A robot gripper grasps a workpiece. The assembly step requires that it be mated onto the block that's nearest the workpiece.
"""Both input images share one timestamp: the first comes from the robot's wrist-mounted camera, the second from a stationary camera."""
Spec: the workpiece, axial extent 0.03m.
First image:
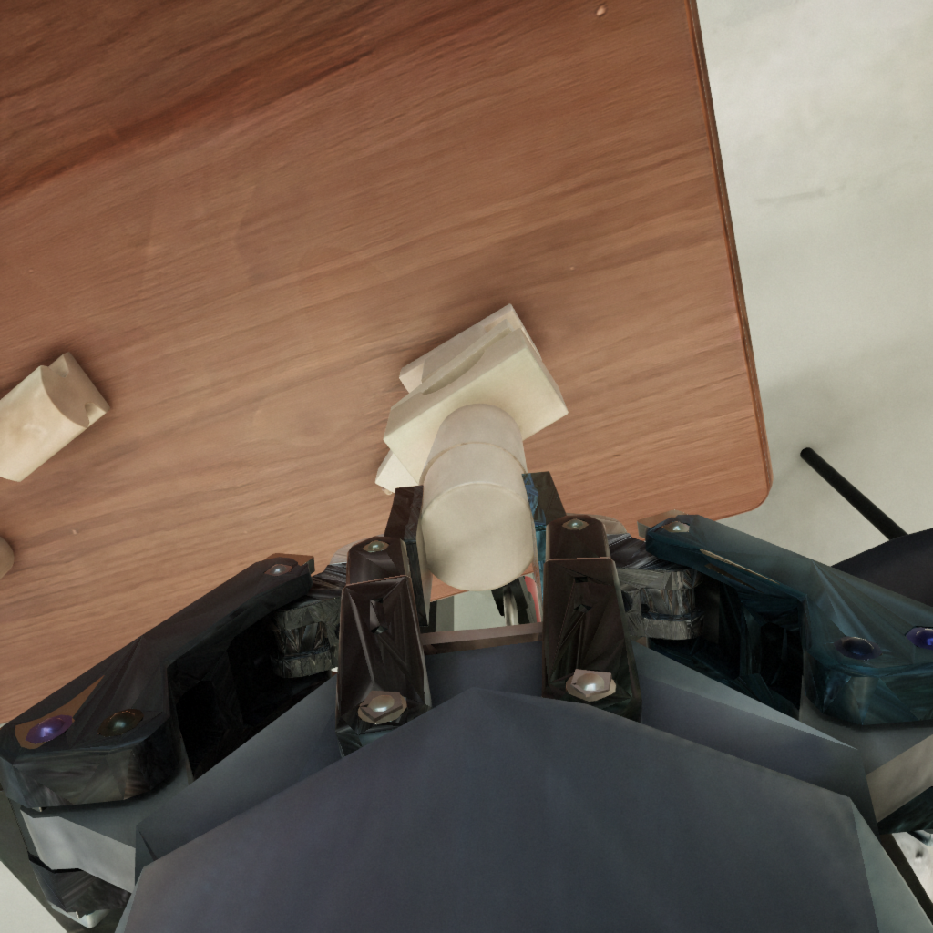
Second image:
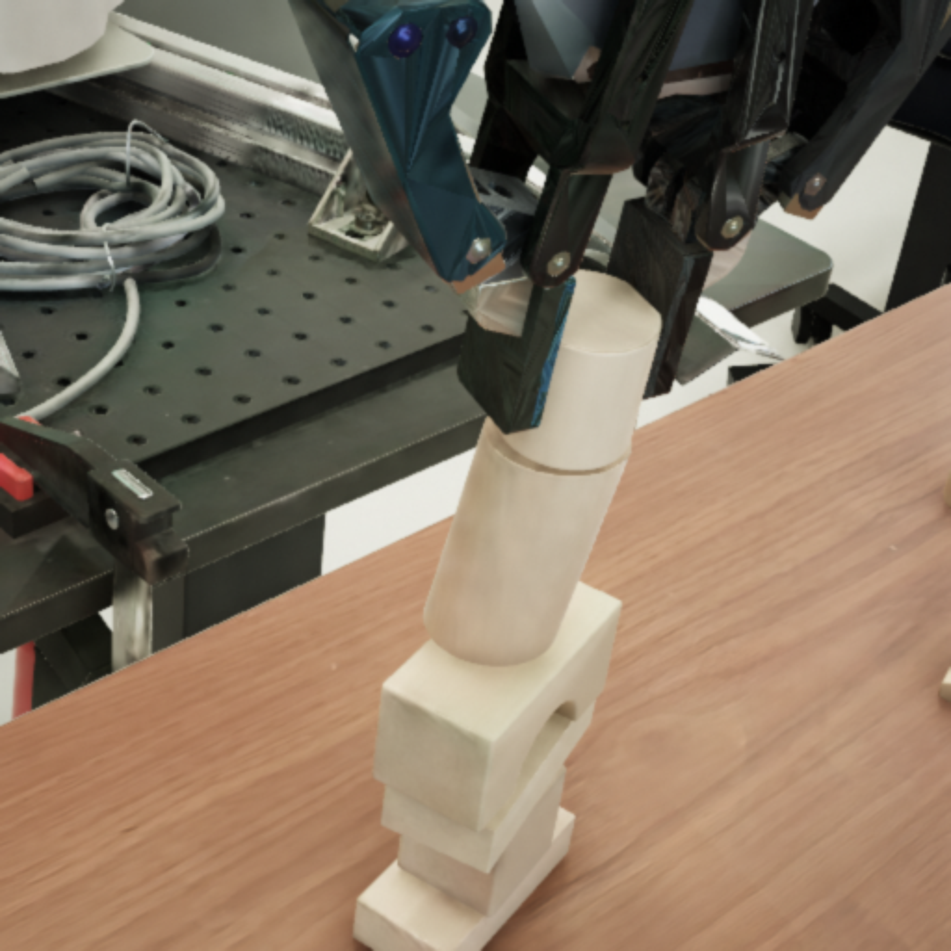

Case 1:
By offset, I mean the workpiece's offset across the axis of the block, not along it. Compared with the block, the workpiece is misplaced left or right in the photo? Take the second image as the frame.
Right
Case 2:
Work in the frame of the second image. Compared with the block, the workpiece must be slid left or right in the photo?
Left
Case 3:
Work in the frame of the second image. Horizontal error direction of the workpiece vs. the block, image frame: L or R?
R
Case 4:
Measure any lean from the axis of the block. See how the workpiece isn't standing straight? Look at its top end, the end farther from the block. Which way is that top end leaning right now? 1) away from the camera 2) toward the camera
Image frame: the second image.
2
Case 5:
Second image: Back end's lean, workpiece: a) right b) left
a
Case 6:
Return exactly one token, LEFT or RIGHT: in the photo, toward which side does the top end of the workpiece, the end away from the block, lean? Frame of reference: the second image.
RIGHT
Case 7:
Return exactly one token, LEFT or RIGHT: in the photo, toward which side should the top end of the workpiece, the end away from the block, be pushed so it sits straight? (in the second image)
LEFT
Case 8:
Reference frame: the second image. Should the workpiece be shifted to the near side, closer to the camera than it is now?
No
